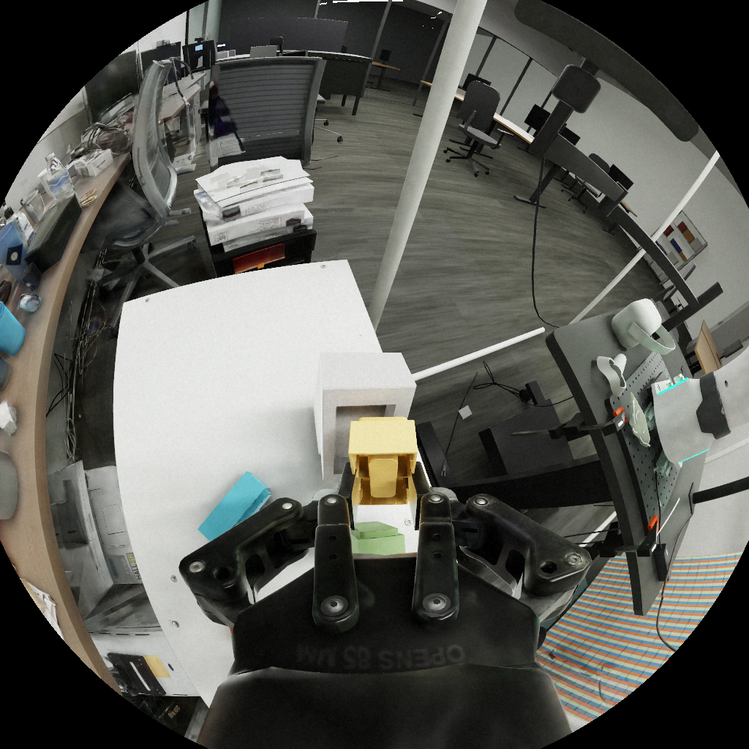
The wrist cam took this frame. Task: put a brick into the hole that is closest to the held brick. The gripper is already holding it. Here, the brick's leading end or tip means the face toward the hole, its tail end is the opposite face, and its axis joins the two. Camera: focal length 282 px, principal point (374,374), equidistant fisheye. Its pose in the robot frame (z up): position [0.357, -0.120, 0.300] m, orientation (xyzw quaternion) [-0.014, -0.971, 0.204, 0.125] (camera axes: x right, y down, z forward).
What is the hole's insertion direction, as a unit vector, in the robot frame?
[0.00, -0.87, -0.49]

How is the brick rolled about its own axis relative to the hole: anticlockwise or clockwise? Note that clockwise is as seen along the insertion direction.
anticlockwise

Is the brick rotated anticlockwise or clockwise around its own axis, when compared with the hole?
anticlockwise

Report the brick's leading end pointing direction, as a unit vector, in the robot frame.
[-0.17, -0.90, -0.40]

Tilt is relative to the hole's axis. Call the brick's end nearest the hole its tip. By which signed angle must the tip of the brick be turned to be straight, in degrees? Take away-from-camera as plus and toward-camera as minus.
+2°

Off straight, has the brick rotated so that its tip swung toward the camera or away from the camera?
Toward the camera

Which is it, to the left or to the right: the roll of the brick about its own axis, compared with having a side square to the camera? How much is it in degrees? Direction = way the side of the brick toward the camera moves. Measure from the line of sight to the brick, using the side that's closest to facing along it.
0°

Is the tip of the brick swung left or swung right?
It's swung right.

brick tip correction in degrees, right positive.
-11
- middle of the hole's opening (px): (361,444)
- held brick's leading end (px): (382,448)
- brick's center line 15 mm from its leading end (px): (382,470)
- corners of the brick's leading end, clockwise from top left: (356,416), (408,416), (402,471), (362,471)
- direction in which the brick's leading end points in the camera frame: [0.00, -0.66, 0.75]
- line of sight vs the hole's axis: 52°
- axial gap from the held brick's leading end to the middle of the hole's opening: 6 mm
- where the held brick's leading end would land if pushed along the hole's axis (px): (380,440)
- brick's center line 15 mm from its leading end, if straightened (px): (387,468)
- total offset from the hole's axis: 12 mm
